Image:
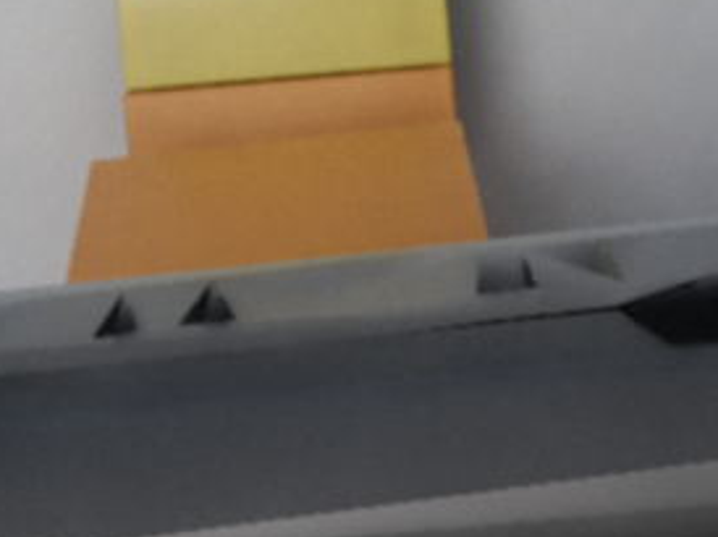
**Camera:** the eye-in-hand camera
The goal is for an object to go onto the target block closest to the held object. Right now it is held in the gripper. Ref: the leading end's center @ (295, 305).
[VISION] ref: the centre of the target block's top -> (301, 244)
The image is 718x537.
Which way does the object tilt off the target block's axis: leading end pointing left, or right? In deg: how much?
3° left
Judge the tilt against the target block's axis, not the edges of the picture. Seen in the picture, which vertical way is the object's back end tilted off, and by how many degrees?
Down, 16°
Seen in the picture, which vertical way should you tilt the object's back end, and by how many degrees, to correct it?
Up, 16°
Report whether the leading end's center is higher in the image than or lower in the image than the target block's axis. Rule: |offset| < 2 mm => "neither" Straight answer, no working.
Lower
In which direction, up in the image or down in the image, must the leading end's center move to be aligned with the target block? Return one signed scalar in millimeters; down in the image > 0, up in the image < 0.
-3.1
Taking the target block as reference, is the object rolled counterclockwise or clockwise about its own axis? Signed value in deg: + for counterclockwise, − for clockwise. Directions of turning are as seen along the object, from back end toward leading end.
+1
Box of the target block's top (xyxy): [120, 64, 481, 422]
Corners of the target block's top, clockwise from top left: (120, 92), (453, 64), (481, 395), (151, 422)
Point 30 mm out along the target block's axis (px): (288, 290)
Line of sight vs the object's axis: 27°
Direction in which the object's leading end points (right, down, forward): [-0.02, -0.33, 0.94]
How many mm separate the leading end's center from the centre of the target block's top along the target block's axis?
Can't tell exactly when looking along the axis: roughly 10 to 35 mm. A side view would help.
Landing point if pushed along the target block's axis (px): (304, 270)
